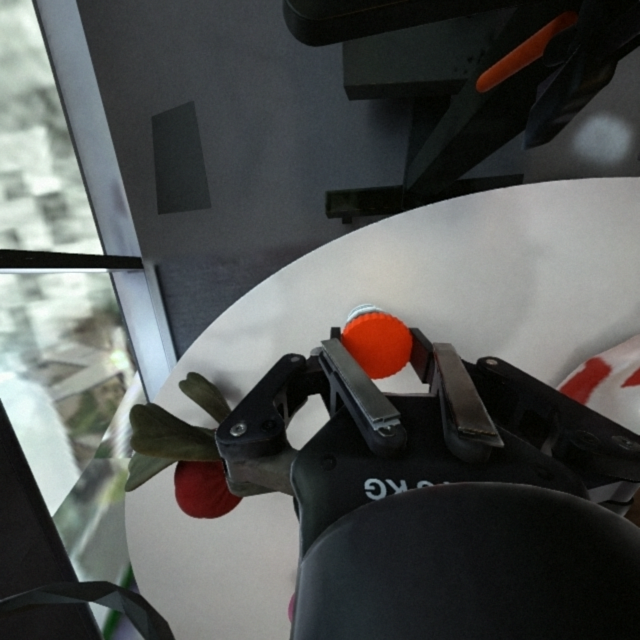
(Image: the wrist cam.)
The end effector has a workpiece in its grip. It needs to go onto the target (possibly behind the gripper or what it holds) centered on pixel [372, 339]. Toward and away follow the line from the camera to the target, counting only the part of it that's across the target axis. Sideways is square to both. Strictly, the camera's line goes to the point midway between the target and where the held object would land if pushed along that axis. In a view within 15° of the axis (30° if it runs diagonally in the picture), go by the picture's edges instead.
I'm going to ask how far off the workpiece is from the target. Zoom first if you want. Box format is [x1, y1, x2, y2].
[300, 280, 430, 410]
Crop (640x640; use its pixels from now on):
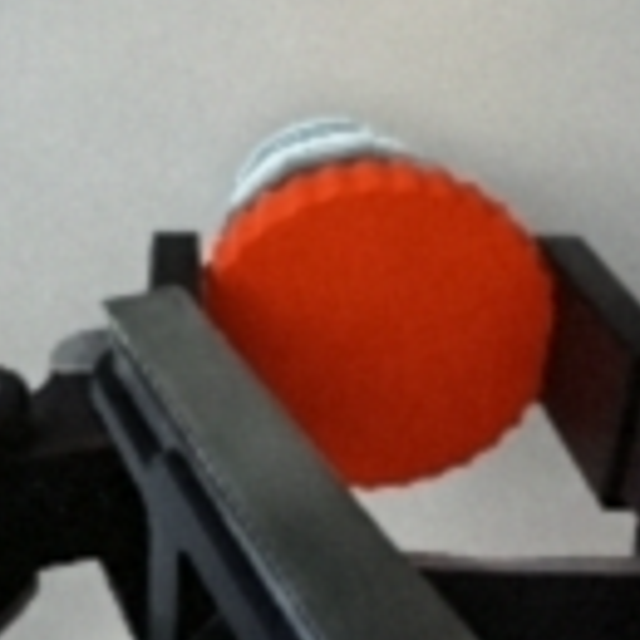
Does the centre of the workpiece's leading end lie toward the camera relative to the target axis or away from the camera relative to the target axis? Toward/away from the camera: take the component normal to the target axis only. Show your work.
Leading end at [364, 320], target at [356, 293]
Gap along the axis ≈ 6.7 mm
Pushed straight on, it lands at [359, 306]
Its miss has a component of 13.3 px away from the camera
Scale that way ≈ 6.3 px/mm
Offset = 13.3 / 6.3 = 2.1 mm
Final answer: away
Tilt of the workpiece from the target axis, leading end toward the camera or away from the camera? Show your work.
If it were straight, the workpiece would be seen about 20° from end-on
It's seen about 33° from end-on
Its tail end leans 33 - 20 = 13° away from the camera, so its leading end points toward the camera
Final answer: toward
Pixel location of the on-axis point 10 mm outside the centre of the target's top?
[363, 314]
